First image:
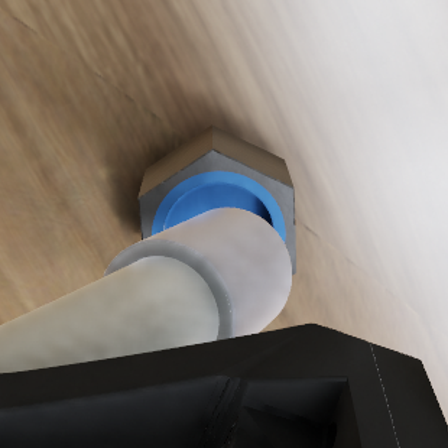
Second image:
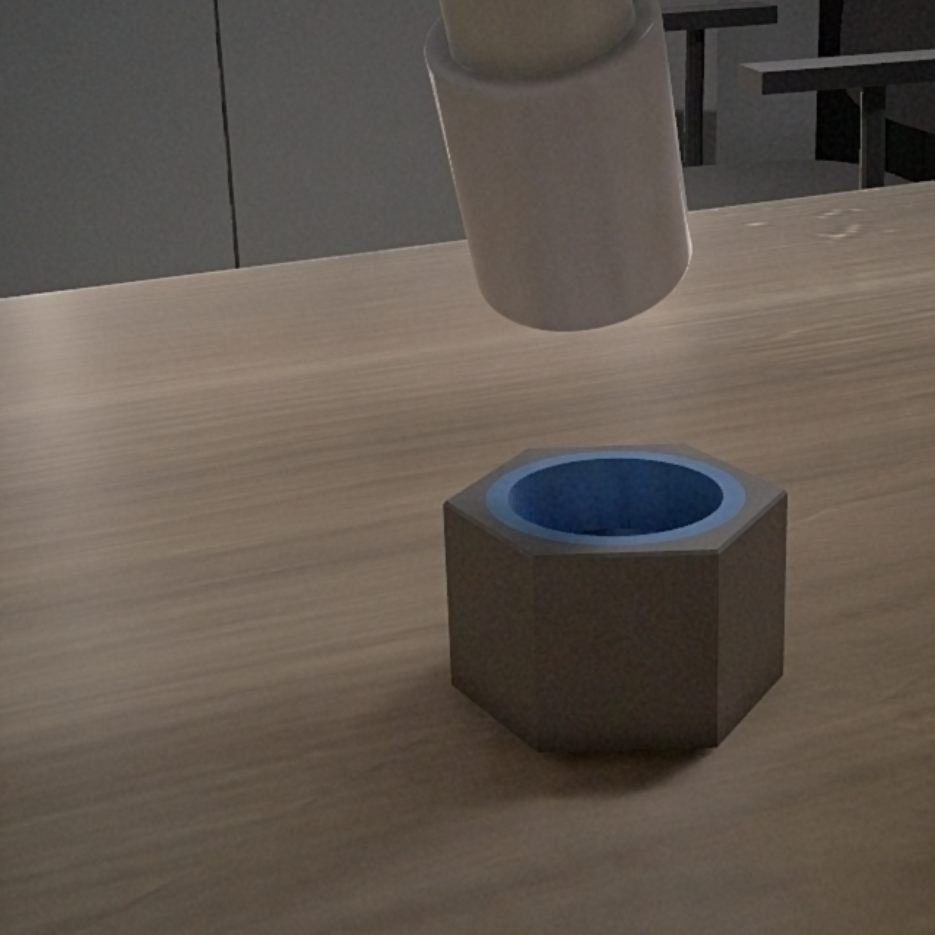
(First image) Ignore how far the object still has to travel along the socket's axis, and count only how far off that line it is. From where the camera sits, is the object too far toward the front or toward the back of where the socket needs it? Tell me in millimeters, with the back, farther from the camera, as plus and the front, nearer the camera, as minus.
-4 mm

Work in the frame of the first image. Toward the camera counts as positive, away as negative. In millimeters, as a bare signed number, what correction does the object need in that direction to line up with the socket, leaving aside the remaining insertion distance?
-4

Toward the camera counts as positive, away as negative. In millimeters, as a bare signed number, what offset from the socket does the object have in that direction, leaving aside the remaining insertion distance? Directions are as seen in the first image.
4

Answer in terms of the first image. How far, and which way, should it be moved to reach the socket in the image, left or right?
4 mm left

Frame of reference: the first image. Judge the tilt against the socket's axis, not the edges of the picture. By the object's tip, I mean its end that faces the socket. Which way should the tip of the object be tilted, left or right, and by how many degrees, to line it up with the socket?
Left, 22 degrees

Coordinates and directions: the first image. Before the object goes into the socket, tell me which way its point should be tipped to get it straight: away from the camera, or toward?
Toward

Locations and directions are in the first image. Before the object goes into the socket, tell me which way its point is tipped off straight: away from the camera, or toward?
Away
